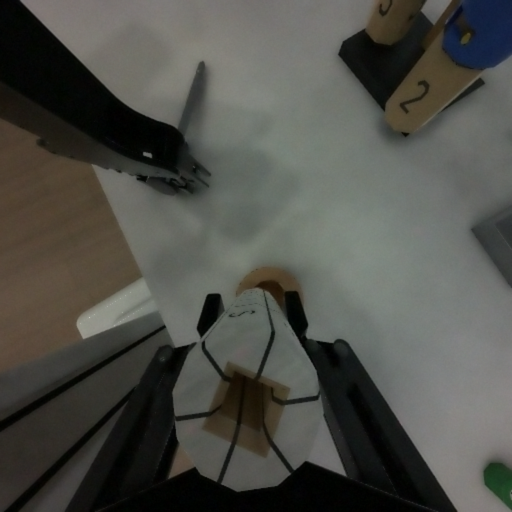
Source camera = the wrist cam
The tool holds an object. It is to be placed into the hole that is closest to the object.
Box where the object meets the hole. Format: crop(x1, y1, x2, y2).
crop(160, 250, 350, 440)
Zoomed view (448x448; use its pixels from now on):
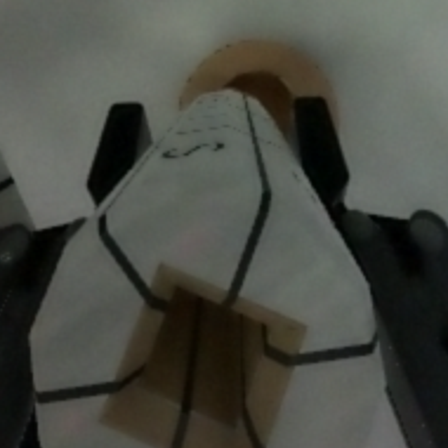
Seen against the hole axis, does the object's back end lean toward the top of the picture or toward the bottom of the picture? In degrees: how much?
0°
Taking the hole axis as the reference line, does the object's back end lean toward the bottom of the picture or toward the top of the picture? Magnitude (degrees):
0°
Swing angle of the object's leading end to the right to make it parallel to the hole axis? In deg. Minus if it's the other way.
-1
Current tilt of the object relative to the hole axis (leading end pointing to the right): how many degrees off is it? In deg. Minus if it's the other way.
1
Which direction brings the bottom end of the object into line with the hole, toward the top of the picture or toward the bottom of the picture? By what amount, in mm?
2 mm up
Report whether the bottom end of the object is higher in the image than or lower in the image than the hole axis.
Lower
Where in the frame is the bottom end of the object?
[225, 137]
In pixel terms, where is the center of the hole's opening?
[258, 120]
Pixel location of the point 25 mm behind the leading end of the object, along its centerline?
[223, 162]
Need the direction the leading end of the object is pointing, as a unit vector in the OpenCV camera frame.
[0.02, 0.09, 1.00]
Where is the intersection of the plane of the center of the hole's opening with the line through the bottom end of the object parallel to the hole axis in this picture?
[225, 128]
